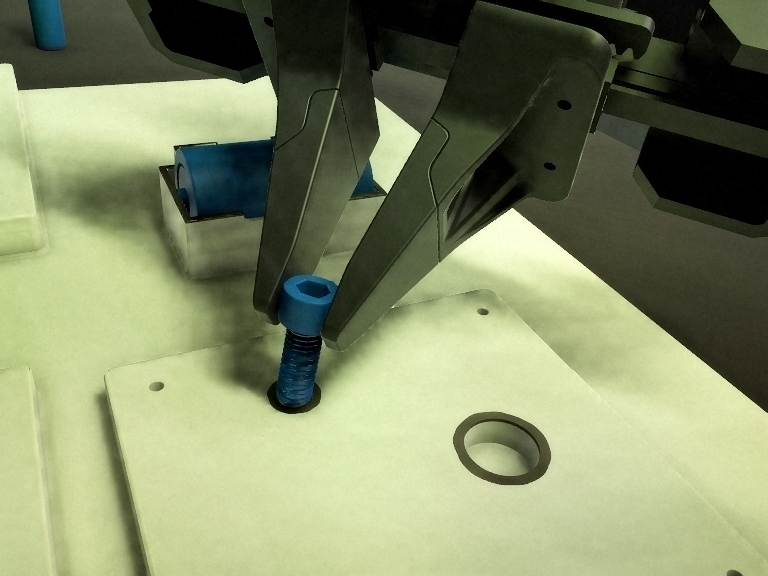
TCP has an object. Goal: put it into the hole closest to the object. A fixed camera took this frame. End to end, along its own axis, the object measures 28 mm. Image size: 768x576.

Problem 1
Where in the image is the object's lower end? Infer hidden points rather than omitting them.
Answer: [293, 395]

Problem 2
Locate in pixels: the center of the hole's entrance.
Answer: [294, 394]

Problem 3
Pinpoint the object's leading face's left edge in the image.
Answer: [275, 393]

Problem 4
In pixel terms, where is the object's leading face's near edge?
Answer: [293, 406]

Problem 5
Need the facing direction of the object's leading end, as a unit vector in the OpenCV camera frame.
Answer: [-0.21, 0.87, 0.44]

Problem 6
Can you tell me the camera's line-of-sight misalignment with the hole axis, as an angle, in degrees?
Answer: 47

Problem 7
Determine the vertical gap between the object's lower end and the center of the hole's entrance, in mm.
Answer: 2.0

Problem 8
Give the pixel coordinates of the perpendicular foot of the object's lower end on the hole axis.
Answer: [294, 388]

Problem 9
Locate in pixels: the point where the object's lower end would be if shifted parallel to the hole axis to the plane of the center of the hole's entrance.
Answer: [293, 401]

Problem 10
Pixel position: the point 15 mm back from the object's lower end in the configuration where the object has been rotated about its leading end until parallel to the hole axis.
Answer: [294, 344]

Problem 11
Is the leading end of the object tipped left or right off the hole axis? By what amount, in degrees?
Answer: 8° left

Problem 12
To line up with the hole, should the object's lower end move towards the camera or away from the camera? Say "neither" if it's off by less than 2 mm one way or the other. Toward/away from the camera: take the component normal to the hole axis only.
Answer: away

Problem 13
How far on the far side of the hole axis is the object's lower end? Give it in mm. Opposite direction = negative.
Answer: -2.6

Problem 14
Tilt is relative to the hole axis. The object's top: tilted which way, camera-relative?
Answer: Away from the camera.

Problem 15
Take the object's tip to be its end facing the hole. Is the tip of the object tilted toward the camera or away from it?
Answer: toward
